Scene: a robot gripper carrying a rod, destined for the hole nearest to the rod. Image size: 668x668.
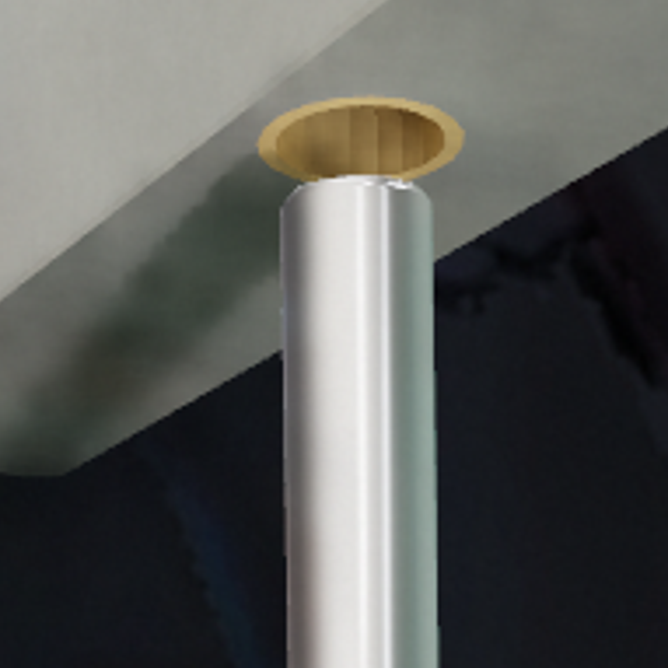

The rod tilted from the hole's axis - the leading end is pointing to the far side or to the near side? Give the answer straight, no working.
Near side
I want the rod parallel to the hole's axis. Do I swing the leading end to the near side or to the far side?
Far side
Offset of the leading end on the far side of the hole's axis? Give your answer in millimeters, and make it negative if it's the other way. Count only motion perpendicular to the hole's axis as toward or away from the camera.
-3.4
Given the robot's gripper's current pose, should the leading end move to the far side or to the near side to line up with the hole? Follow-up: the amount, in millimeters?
Far side, 3.4 mm
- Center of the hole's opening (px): [360, 143]
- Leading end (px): [355, 194]
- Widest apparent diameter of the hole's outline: 169 px
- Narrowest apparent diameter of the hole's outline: 74 px
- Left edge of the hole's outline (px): [274, 146]
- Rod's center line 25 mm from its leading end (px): [362, 579]
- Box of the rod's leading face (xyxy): [279, 171, 431, 215]
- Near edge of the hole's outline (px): [360, 104]
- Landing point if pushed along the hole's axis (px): [355, 121]
